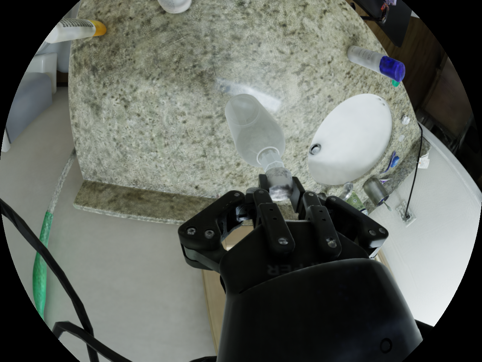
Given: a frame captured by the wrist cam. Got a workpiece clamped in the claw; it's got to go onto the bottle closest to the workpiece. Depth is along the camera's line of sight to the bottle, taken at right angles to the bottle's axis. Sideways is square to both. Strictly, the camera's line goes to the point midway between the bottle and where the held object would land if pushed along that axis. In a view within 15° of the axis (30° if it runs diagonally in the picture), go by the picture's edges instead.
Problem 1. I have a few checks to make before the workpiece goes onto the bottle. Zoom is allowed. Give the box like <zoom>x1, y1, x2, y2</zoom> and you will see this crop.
<zoom>220, 130, 320, 230</zoom>
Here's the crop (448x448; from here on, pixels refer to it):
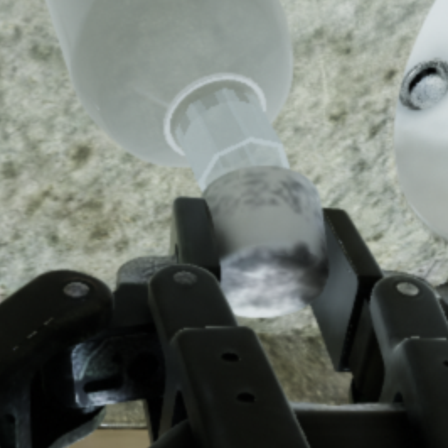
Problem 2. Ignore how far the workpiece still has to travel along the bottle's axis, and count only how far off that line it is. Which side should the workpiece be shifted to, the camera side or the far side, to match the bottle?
The camera side, 2.8 mm.
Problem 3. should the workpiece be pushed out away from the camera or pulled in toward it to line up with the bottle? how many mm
pulled in toward the camera, 2.8 mm
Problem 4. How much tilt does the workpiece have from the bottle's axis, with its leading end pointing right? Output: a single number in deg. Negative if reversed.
17
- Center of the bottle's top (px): (245, 175)
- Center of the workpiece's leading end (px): (259, 206)
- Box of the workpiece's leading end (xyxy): [198, 165, 320, 243]
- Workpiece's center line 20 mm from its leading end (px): (265, 280)
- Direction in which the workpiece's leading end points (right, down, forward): [0.07, -0.80, 0.60]
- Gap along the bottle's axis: 8.1 mm
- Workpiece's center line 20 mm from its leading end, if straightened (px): (291, 272)
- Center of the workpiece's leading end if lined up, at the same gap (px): (256, 199)
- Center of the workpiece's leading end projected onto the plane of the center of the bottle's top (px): (247, 183)
